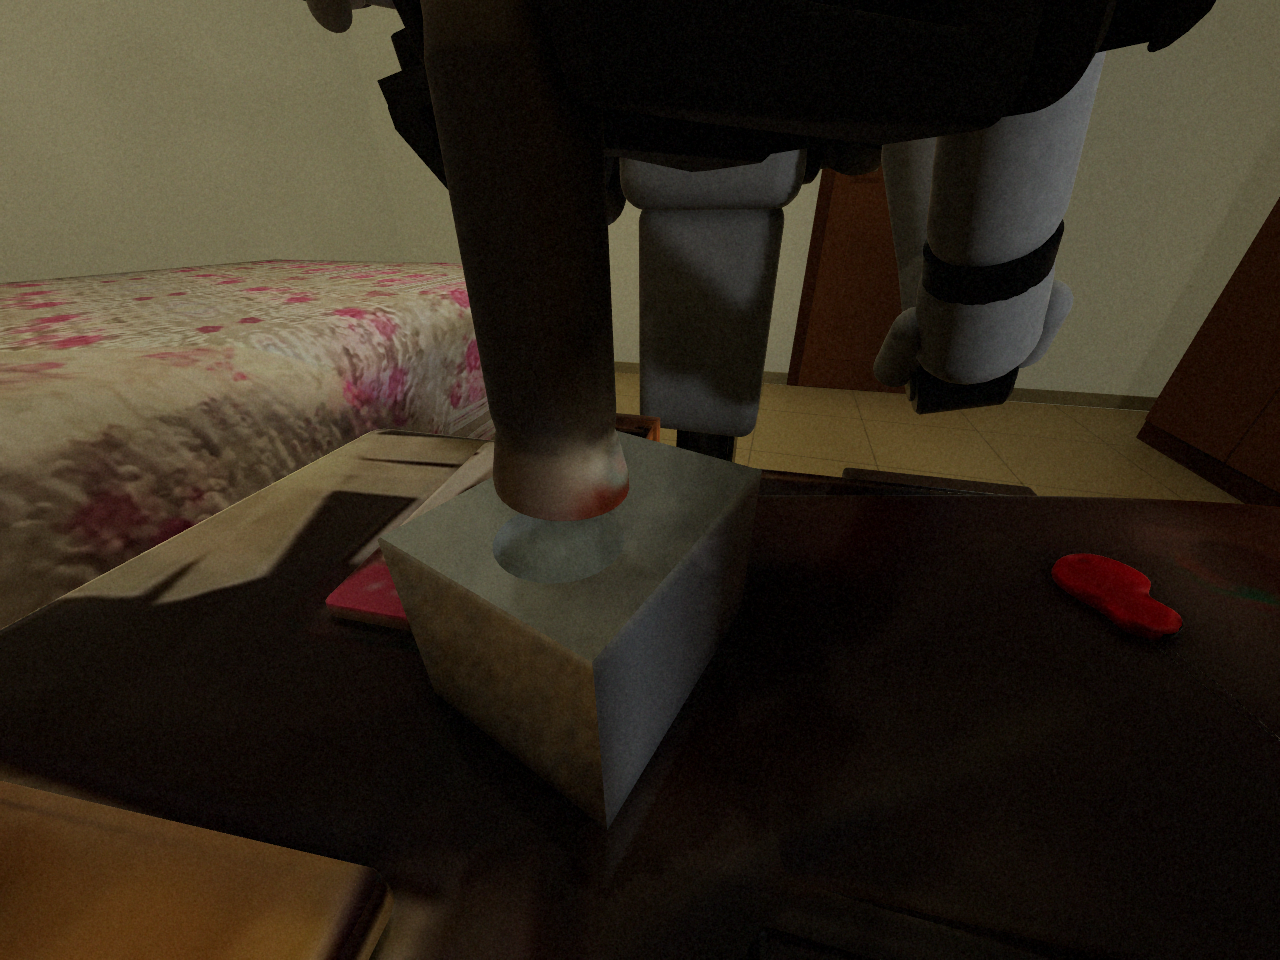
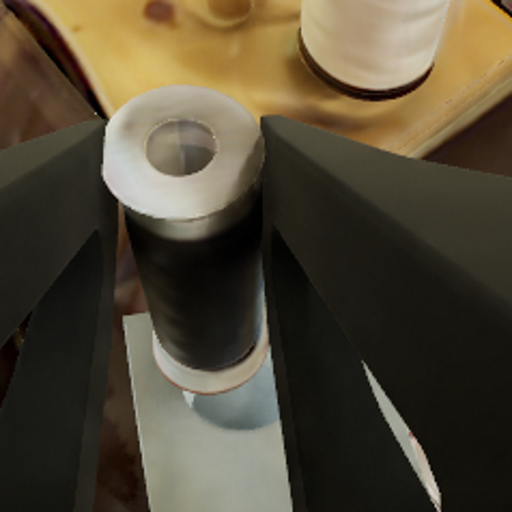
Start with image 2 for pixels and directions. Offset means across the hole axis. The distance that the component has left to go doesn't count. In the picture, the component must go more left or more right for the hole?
More right
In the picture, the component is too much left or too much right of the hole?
Too much left
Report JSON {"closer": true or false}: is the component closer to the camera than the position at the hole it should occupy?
{"closer": false}
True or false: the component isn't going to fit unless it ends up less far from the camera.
True
